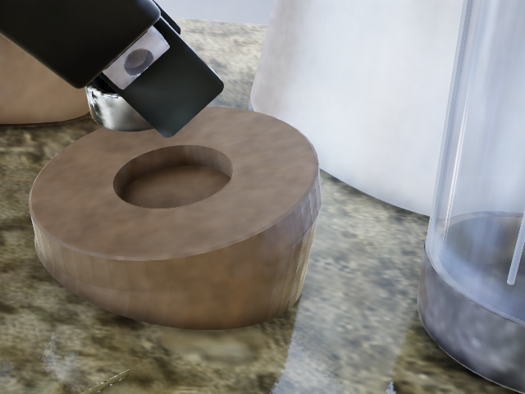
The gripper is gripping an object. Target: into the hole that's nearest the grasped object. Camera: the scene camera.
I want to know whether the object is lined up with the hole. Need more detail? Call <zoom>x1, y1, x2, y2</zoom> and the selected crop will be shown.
<zoom>0, 0, 310, 310</zoom>
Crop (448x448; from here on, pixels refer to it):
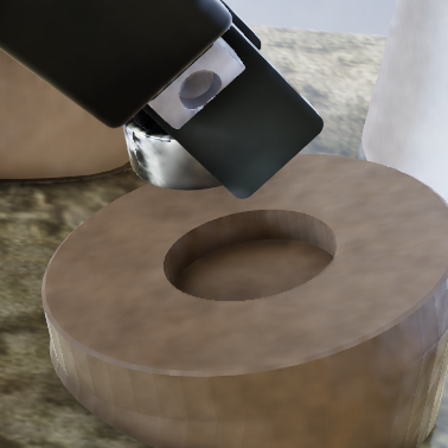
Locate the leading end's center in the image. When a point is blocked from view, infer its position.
[202, 149]
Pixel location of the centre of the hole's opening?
[250, 253]
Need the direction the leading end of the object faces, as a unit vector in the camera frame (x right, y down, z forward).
[0.10, 0.79, 0.60]
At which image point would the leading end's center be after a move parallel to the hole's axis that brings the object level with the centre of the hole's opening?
[215, 219]
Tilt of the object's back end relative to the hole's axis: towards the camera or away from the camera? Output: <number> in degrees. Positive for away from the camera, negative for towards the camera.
-5.5
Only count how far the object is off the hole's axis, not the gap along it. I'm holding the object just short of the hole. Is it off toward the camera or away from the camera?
It's off away from the camera.
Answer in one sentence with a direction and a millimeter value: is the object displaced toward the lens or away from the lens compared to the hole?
It is displaced 15 mm away from the lens.
